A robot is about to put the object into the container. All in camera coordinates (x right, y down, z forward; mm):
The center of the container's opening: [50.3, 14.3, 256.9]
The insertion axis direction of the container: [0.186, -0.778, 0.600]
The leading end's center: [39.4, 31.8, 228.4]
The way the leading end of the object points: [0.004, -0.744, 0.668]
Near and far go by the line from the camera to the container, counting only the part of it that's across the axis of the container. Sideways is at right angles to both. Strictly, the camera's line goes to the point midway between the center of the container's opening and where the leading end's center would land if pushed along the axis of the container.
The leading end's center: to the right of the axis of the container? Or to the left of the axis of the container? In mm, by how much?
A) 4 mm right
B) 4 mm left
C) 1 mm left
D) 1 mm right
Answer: B
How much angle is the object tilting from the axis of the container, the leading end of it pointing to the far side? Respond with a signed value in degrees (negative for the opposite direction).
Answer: 3
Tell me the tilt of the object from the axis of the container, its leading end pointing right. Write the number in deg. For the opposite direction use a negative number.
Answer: -11
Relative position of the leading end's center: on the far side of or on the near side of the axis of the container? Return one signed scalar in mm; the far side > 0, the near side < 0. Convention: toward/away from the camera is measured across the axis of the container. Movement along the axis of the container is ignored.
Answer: -12
